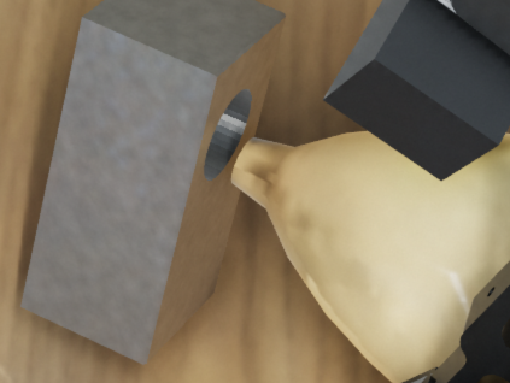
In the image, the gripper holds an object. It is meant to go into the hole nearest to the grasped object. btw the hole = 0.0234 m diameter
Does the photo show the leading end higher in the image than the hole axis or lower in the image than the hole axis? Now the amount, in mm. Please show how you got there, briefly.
Leading end at (240, 158), hole at (227, 134)
Gap along the axis ≈ 5.1 mm
Pushed straight in, it lands at (220, 150)
Its miss has a component of 17.2 px toward the bottom of the picture
Scale that way ≈ 4.28 px/mm
Offset = 17.2 / 4.28 = 4.0 mm
Final answer: 4.0 mm lower
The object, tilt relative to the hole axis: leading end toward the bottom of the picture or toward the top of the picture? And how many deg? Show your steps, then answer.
Leading end at (240, 158)
50 mm back along its center line: (431, 248)
If it were straight, that would be at (433, 244)
The difference has a component of 4.4 px toward the bottom of the picture
At about 4.37 px/mm, that's 4.4 / 4.37 = 1.0 mm
Its back end leans asin(1.0 / 50) = 1° that way, so its leading end points toward the top of the picture
Final answer: 1° up
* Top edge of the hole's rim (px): (248, 88)
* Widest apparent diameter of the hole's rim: 100 px
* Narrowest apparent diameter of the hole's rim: 27 px
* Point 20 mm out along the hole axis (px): (304, 168)
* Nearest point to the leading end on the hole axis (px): (247, 143)
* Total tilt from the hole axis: 1°
